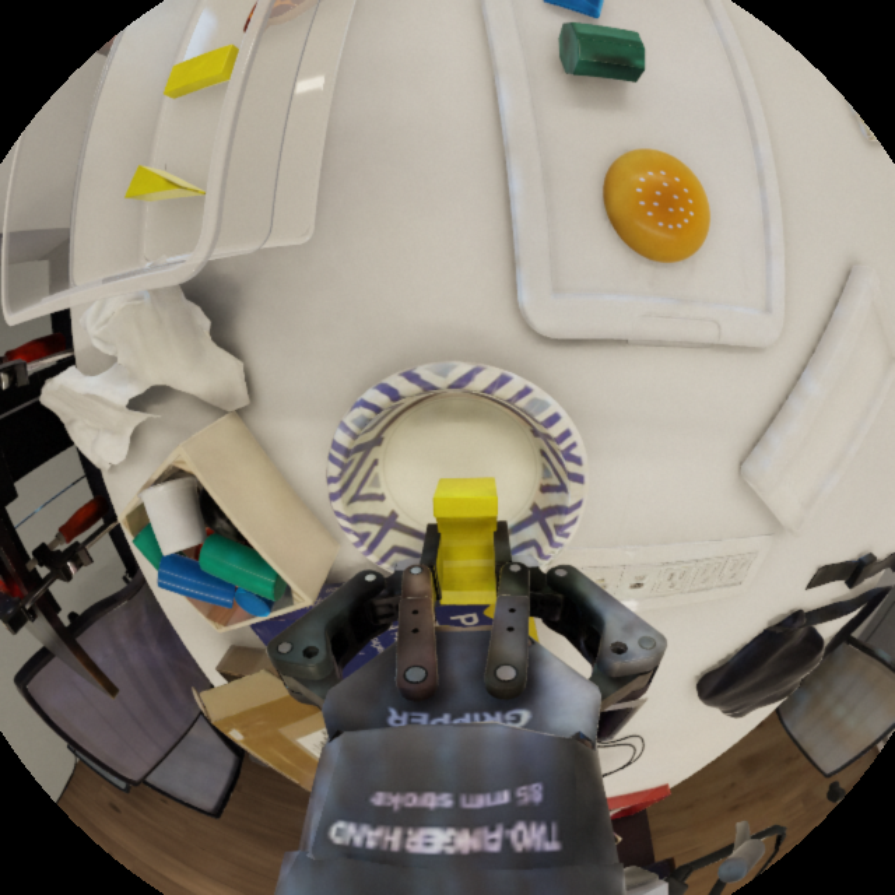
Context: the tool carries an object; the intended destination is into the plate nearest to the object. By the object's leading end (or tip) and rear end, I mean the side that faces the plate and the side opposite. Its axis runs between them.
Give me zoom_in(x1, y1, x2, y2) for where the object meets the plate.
zoom_in(240, 230, 700, 690)
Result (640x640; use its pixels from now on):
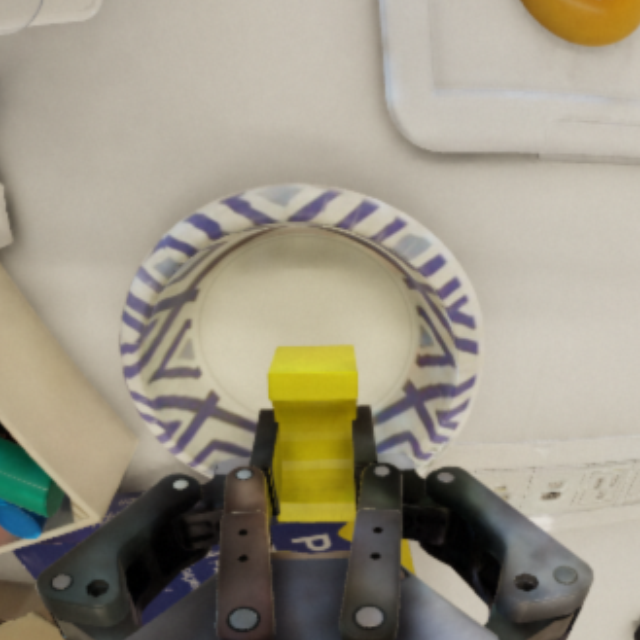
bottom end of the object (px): [317, 417]
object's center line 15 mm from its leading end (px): [316, 435]
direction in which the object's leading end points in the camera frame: [0.08, -0.23, 0.97]
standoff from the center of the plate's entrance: 10.5 mm
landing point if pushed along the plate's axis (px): [317, 402]
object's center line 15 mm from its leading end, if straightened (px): [316, 441]
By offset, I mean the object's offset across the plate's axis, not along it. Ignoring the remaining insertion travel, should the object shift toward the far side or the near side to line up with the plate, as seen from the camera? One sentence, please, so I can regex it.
It should shift toward the near side.
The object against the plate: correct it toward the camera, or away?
toward the camera
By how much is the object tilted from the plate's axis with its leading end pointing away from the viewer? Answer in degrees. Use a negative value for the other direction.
10
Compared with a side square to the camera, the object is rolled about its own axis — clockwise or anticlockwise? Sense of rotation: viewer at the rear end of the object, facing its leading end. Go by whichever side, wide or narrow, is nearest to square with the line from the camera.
anticlockwise
